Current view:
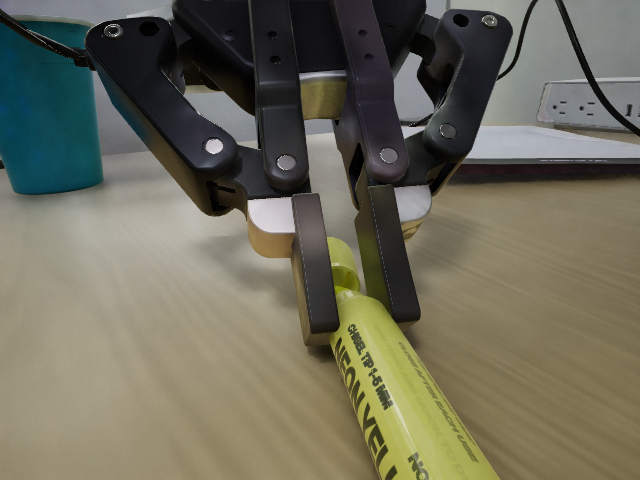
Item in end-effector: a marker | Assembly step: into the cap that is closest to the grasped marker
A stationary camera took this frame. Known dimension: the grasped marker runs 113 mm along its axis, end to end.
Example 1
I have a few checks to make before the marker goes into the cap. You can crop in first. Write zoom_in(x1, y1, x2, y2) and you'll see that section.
zoom_in(300, 260, 400, 360)
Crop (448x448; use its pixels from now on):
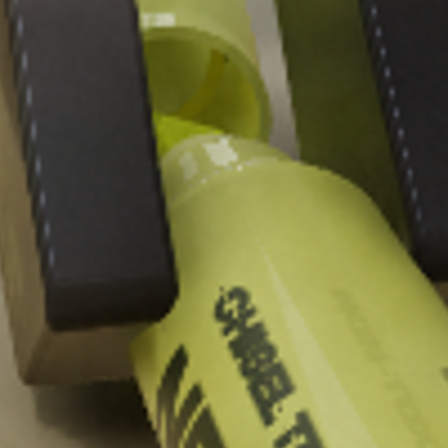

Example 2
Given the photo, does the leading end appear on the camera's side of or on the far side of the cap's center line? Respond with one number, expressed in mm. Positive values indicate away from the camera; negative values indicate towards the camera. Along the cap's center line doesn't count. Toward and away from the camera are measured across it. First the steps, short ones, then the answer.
Leading end at (165, 131), cap at (164, 126)
Gap along the axis ≈ 1.0 mm
Pushed straight in, it lands at (163, 126)
Its miss has a component of 1.2 px towards the camera
Scale that way ≈ 13.35 px/mm
Offset = 1.2 / 13.35 = 0.1 mm
Answer: -0.1

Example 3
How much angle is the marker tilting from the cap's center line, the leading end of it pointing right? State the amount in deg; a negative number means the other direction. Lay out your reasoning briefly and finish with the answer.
Leading end at (165, 131)
30 mm back along its center line: (280, 363)
If it were straight, that would be at (246, 360)
The difference has a component of 30.5 px right
At about 18.46 px/mm, that's 30.5 / 18.46 = 1.7 mm
Its tail end leans asin(1.7 / 30) = 3° that way, so its leading end points left
Answer: -3

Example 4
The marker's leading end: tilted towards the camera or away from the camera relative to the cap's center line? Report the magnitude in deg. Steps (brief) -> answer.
If it were straight, the marker would be seen about 26° from end-on
It's seen about 28° from end-on
Its tail end leans 28 - 26 = 2° away from the camera, so its leading end points towards the camera
Answer: Towards, 2°

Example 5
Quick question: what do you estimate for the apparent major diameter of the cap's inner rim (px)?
192 px

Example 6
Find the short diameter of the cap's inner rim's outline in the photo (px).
173 px

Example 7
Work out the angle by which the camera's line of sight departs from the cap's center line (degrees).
26°

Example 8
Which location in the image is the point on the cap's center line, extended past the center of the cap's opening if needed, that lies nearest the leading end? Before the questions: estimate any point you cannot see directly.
(166, 132)
